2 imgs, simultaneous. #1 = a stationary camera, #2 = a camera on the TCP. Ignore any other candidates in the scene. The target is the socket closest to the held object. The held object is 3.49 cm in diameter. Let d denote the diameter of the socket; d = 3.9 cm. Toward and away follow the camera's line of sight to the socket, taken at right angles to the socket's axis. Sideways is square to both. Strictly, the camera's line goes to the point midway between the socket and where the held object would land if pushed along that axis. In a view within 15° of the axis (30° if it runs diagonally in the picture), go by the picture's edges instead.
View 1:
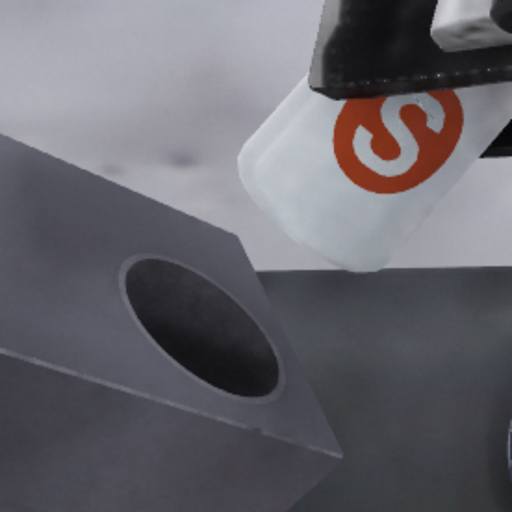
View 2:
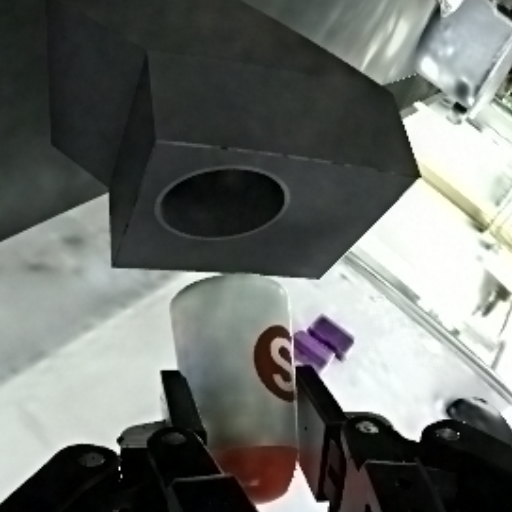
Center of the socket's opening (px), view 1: (203, 324)
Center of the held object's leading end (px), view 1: (304, 216)
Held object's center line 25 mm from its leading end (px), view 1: (396, 110)
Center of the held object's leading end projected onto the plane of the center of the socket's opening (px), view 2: (216, 206)
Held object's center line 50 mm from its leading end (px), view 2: (245, 469)
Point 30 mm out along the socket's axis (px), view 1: (298, 217)
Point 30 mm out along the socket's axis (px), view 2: (234, 294)
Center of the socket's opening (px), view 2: (222, 206)
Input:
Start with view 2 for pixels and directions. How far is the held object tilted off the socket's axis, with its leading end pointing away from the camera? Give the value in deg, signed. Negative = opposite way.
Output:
-1
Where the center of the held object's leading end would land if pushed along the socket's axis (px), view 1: (208, 324)
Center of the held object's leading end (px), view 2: (228, 295)
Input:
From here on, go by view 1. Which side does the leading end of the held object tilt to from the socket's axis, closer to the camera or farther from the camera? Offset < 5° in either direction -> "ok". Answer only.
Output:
ok
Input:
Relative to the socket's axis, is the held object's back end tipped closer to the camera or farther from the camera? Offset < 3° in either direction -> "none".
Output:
none
